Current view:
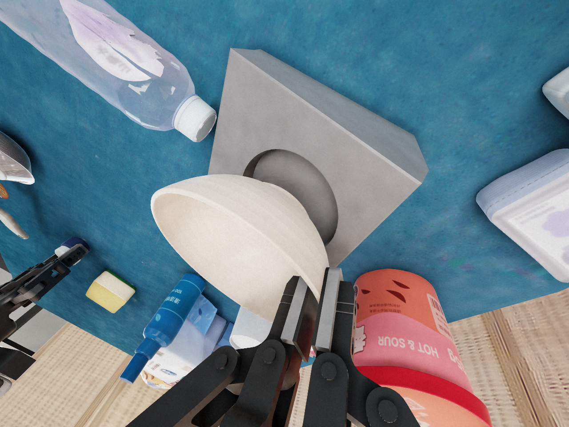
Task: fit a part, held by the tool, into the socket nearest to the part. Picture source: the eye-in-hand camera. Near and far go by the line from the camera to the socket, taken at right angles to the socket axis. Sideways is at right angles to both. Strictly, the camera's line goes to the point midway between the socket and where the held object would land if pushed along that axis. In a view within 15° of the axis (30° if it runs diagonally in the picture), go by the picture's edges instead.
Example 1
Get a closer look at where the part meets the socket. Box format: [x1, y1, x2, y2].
[170, 110, 400, 340]
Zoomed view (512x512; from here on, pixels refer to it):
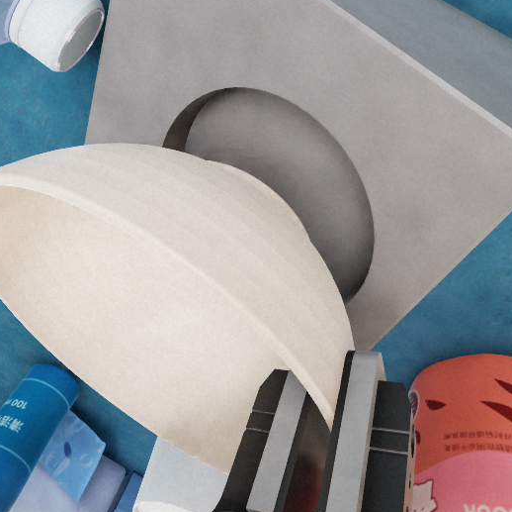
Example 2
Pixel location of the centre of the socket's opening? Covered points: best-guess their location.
(252, 213)
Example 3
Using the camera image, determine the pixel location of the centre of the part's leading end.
(234, 229)
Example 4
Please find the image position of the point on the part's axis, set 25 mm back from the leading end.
(190, 284)
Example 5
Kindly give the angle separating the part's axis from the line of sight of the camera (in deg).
56.1°
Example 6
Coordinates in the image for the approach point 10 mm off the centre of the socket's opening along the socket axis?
(234, 225)
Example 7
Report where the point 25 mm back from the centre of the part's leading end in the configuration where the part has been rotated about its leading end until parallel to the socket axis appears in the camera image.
(182, 265)
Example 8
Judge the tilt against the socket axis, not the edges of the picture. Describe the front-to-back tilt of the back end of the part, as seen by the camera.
Leaning away from the camera
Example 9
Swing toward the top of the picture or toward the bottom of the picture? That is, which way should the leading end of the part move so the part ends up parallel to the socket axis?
down
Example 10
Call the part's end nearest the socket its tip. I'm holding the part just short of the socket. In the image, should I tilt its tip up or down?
Down
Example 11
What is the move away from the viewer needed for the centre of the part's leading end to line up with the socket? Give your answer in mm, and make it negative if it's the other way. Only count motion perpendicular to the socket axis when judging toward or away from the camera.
-0.8
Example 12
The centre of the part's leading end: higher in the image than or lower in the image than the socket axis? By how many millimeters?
lower, 1.1 mm
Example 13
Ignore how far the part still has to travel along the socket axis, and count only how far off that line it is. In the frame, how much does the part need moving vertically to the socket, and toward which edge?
1.1 mm, toward the top edge
